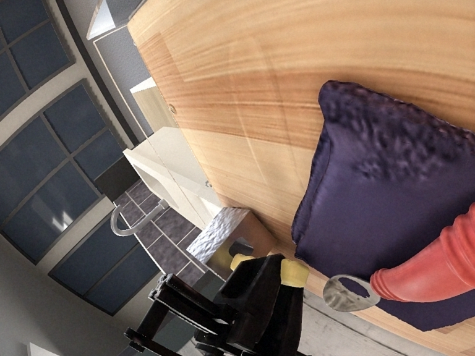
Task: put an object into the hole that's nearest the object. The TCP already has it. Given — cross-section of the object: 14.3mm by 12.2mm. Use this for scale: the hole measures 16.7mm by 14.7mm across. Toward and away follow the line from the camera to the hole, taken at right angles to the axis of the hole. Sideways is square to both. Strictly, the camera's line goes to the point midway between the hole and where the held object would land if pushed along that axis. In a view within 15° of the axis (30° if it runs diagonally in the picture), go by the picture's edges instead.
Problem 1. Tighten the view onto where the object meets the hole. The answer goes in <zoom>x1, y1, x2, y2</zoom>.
<zoom>200, 220, 300, 320</zoom>
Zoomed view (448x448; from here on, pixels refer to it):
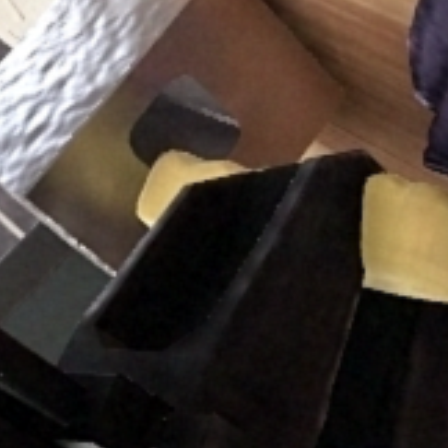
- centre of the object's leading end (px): [176, 196]
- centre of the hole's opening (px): [185, 136]
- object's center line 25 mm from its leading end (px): [283, 217]
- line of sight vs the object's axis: 34 degrees
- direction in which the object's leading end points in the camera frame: [-0.54, 0.20, 0.82]
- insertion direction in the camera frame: [-0.49, 0.06, 0.87]
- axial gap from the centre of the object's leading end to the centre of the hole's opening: 3.3 mm
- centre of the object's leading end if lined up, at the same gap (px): [197, 141]
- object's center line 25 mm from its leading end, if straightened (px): [274, 246]
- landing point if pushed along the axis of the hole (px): [165, 190]

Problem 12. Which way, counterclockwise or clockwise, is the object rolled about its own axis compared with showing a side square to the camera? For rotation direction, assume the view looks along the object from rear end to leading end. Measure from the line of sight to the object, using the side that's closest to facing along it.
clockwise

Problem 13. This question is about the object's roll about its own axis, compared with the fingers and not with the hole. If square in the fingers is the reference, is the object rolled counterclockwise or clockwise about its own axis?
counterclockwise

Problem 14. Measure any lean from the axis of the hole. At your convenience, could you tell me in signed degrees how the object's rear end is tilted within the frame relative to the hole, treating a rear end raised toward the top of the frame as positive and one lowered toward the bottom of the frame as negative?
+9°

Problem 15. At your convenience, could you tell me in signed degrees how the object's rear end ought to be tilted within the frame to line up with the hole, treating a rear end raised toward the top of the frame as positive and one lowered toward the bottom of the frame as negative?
-9°

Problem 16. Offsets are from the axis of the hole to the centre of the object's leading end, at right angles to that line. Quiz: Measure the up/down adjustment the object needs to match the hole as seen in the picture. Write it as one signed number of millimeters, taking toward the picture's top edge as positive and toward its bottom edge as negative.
+8.8 mm

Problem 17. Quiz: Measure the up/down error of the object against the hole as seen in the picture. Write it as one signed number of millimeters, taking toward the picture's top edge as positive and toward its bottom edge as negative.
-8.8 mm

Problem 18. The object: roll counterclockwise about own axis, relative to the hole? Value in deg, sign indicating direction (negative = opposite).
15

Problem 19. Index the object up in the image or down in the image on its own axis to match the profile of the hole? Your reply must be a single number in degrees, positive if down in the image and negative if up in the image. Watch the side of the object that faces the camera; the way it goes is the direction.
-15
